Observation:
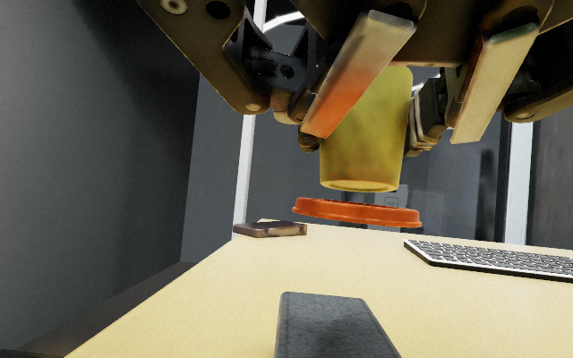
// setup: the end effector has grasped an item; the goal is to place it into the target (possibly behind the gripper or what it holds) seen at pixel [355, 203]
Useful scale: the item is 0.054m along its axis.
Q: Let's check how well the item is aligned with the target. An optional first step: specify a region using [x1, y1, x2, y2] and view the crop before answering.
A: [260, 60, 460, 260]
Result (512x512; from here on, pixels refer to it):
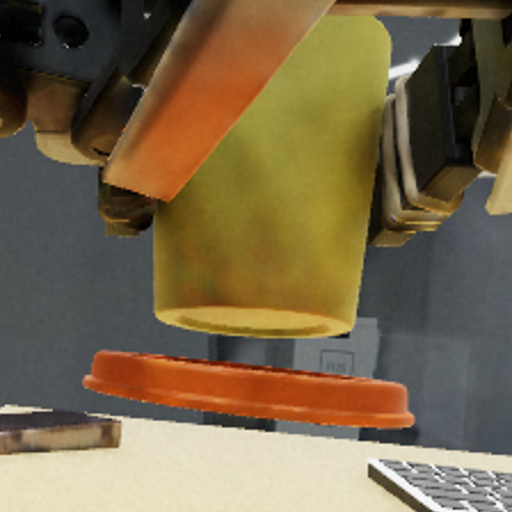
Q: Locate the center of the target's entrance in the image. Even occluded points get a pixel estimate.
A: [245, 367]
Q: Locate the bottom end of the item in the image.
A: [251, 324]
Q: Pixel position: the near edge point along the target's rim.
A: [245, 370]
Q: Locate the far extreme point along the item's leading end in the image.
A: [250, 337]
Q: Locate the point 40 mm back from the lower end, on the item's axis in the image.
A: [264, 120]
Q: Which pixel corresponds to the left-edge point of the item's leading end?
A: [154, 317]
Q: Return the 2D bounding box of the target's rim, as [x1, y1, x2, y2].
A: [127, 355, 373, 381]
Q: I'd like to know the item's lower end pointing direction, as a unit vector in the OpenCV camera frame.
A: [-0.10, 0.98, -0.16]
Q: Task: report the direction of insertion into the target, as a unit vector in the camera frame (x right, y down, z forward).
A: [-0.10, 0.99, -0.03]
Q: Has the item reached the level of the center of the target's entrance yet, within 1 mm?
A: no
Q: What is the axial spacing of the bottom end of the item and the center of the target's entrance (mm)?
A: 8 mm
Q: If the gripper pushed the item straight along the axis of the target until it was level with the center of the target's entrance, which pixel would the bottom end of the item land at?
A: [247, 365]
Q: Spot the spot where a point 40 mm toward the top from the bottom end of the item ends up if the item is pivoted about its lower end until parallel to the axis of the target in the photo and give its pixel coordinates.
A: [270, 111]
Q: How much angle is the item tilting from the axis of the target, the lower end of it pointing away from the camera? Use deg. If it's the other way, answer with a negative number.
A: -7
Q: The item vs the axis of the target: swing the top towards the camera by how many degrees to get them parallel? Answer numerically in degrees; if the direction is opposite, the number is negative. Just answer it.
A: +7
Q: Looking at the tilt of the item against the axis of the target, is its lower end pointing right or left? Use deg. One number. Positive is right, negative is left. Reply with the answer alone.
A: +1
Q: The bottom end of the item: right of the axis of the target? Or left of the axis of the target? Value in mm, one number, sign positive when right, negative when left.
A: 0
